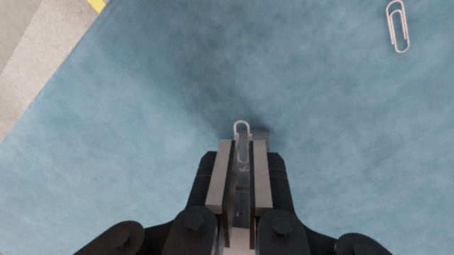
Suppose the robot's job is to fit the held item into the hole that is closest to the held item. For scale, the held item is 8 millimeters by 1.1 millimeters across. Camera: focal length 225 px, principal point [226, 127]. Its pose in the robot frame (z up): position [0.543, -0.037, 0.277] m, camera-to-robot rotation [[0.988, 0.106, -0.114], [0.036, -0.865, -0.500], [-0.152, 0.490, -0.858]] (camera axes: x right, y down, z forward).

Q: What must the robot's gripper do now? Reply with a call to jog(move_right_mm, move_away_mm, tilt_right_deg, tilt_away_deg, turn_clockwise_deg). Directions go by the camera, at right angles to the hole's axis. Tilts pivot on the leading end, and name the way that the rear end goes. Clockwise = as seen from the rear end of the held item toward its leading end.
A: jog(-0.1, -0.7, -1, 2, -4)
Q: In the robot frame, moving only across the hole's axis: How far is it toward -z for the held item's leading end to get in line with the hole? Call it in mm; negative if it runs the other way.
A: -1
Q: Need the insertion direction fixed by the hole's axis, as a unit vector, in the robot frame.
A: [0.10, -0.99, 0.00]
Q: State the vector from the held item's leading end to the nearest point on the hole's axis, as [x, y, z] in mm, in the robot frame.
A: [0.0, 0.0, 0.7]
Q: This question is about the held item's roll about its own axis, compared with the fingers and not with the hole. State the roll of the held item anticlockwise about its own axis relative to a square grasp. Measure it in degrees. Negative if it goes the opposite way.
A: -8
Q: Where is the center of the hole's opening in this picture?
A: [243, 188]
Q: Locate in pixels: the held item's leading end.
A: [243, 171]
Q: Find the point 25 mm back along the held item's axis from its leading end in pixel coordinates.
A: [242, 126]
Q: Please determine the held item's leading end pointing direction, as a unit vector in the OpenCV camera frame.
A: [0.05, 0.86, 0.51]
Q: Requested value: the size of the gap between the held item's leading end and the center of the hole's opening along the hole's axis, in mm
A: 11 mm
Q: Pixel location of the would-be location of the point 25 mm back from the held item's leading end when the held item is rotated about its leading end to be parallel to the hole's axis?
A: [241, 126]
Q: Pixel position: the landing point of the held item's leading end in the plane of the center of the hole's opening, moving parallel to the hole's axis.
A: [243, 187]
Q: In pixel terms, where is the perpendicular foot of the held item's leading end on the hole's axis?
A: [243, 172]
